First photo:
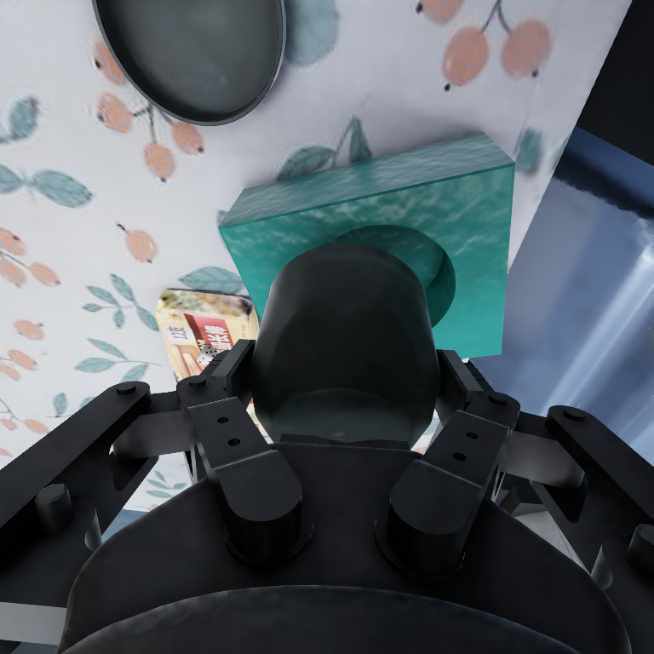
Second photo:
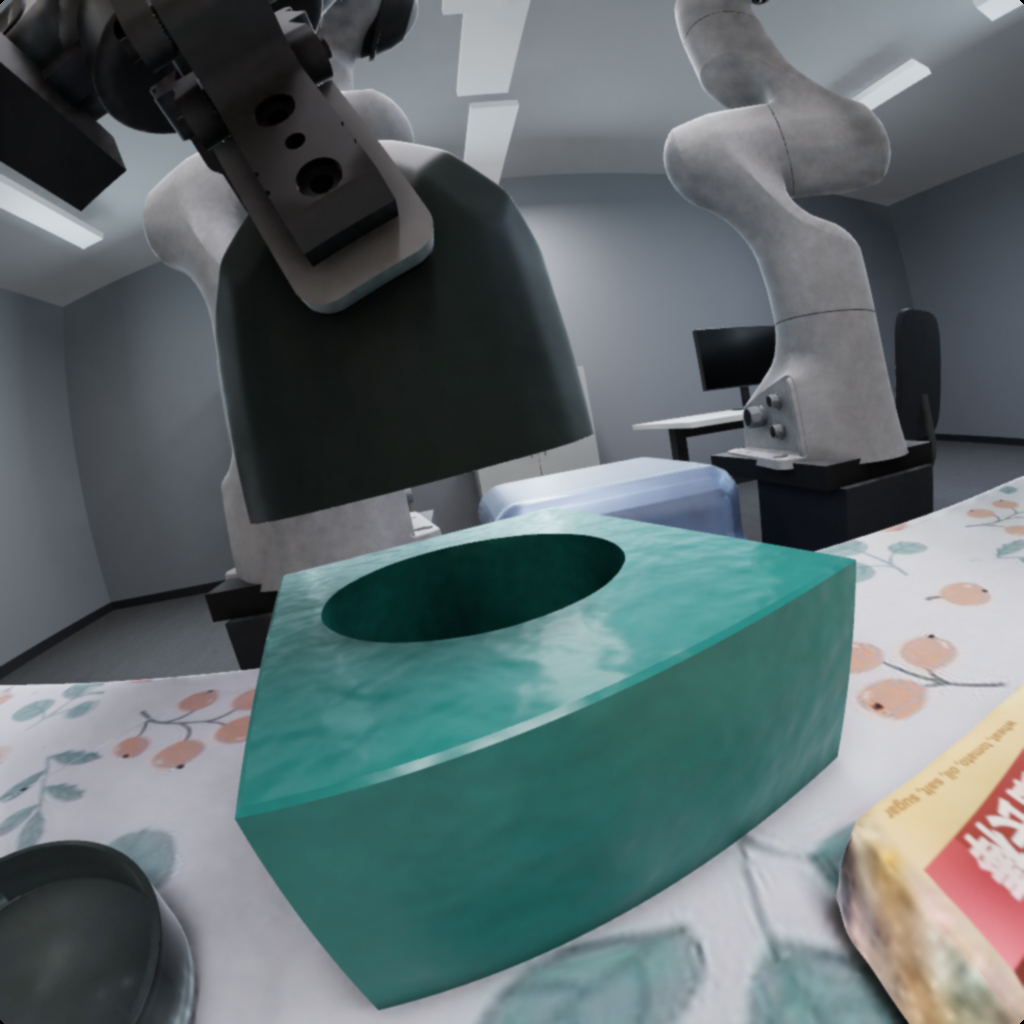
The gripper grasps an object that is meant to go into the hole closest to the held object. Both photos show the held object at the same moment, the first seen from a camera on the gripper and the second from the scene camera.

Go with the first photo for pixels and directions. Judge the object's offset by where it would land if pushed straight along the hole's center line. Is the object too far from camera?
No
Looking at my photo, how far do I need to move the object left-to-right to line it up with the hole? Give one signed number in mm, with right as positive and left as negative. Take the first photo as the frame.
+17.2 mm
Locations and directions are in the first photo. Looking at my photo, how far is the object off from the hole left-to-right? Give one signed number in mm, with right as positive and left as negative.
-17.2 mm
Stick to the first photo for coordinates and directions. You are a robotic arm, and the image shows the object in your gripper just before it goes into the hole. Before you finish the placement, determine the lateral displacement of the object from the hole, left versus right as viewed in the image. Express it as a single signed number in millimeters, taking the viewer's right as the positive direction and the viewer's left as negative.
-17.2 mm
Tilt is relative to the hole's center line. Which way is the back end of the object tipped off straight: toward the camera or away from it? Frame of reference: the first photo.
The back end is tipped toward the camera.
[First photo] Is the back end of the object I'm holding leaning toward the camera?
Yes.
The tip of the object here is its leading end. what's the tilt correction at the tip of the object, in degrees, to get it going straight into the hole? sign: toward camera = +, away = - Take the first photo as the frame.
+3°
